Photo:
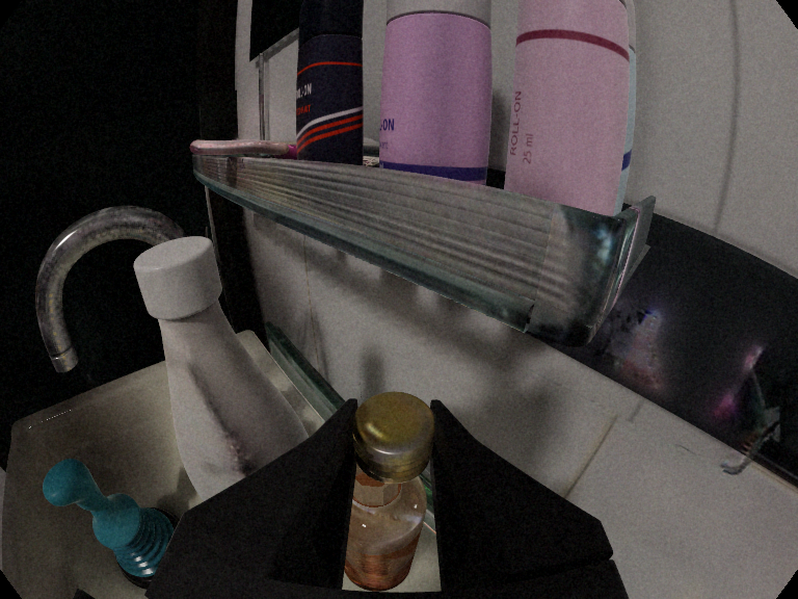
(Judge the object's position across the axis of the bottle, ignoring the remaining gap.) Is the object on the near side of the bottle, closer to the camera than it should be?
Yes
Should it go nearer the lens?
No
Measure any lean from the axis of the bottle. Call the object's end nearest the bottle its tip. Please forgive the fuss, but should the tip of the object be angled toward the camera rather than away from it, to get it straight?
Yes
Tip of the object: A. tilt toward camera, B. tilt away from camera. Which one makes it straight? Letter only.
A
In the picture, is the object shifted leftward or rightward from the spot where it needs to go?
It's shifted rightward.
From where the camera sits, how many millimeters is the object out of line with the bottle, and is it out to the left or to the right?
7.2 mm, to the right
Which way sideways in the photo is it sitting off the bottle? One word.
right
